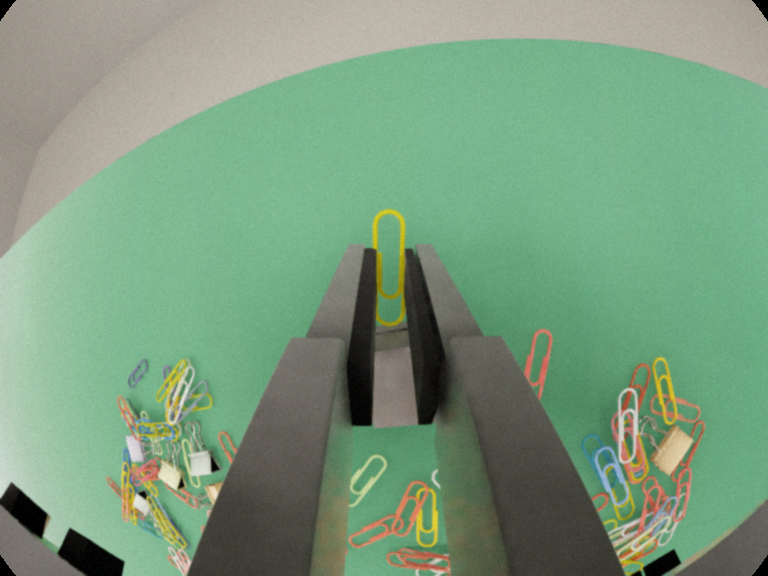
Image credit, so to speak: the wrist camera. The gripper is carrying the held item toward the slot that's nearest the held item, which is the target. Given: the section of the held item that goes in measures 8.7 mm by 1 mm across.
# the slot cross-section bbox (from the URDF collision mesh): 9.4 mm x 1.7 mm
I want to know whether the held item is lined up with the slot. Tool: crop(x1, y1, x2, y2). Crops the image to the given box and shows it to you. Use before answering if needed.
crop(300, 200, 440, 340)
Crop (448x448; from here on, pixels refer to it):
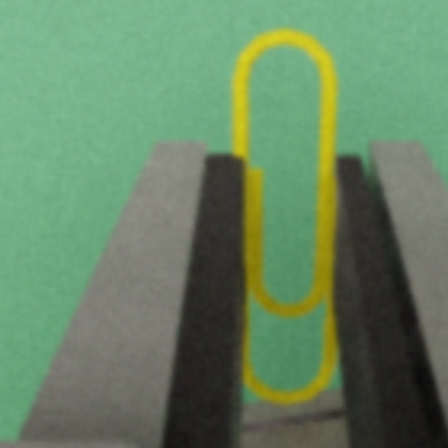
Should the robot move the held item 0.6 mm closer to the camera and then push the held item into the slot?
No. Tilt the held item's tail end 13 degrees left and 8 degrees farther from the camera, pivoting on its leading end. Roll it 4 degrees clockwise, as seen from its tail end. Then make that move, and push it straight in.
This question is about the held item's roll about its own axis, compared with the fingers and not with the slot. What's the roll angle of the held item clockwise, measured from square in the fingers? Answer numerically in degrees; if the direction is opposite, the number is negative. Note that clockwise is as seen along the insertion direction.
3
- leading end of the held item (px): (285, 404)
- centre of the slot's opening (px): (292, 420)
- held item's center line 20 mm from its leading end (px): (289, 189)
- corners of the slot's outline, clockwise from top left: (242, 423), (345, 407), (344, 417), (239, 433)
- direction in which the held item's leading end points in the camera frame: [-0.01, 0.89, 0.46]
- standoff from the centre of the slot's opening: 1.4 mm
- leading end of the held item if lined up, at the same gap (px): (288, 406)
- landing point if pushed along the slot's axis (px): (289, 418)
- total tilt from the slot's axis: 16 degrees
